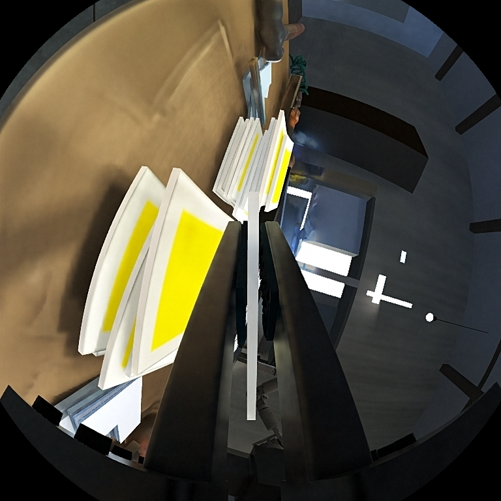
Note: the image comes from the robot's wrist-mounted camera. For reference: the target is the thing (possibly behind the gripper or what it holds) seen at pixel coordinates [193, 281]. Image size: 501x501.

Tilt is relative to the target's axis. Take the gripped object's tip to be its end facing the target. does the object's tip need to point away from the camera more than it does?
yes
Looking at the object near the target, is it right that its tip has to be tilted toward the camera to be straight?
No
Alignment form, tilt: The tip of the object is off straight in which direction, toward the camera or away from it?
The tip is off straight by 5° toward the camera.
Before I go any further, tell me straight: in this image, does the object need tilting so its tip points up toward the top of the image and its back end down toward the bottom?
Yes
